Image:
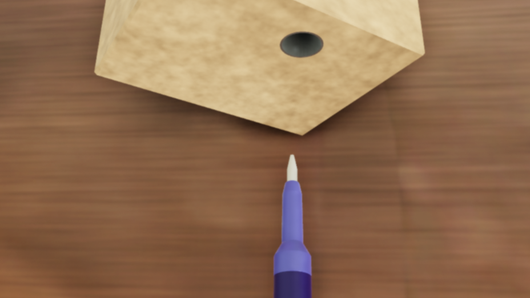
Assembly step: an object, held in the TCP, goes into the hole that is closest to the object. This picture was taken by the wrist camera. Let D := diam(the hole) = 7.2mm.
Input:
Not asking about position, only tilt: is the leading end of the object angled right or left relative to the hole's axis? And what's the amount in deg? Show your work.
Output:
Leading end at (292, 155)
20 mm back along its center line: (292, 277)
If it were straight, that would be at (293, 280)
The difference has a component of 1.2 px left
At about 6.98 px/mm, that's 1.2 / 6.98 = 0.2 mm
Its tail end leans asin(0.2 / 20) = 1° that way, so its leading end points right
Answer: 1 deg right
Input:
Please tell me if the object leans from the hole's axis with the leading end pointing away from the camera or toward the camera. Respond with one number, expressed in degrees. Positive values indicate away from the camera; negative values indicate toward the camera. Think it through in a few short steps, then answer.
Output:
If it were straight, the object would be seen about 65° from end-on
It's seen about 60° from end-on
Its tail end leans 65 - 60 = 5° toward the camera, so its leading end points away from the camera
Answer: +5
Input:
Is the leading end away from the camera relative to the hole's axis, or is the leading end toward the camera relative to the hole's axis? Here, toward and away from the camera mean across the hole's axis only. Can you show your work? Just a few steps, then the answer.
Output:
Leading end at (292, 155), hole at (301, 45)
Gap along the axis ≈ 23.7 mm
Pushed straight in, it lands at (290, 34)
Its miss has a component of 10.7 px toward the camera
Scale that way ≈ 3.36 px/mm
Offset = 10.7 / 3.36 = 3.2 mm
Answer: toward
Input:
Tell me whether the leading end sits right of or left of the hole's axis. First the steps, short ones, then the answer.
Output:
Leading end at (292, 155), hole at (301, 45)
Gap along the axis ≈ 23.7 mm
Pushed straight in, it lands at (290, 34)
Its miss has a component of 11.0 px left
Scale that way ≈ 5.55 px/mm
Offset = 11.0 / 5.55 = 2.0 mm
Answer: left
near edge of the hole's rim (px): (301, 32)
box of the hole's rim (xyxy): [282, 32, 321, 56]
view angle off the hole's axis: 54 deg
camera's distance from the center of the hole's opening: 10.4 cm
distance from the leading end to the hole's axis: 3.8 mm
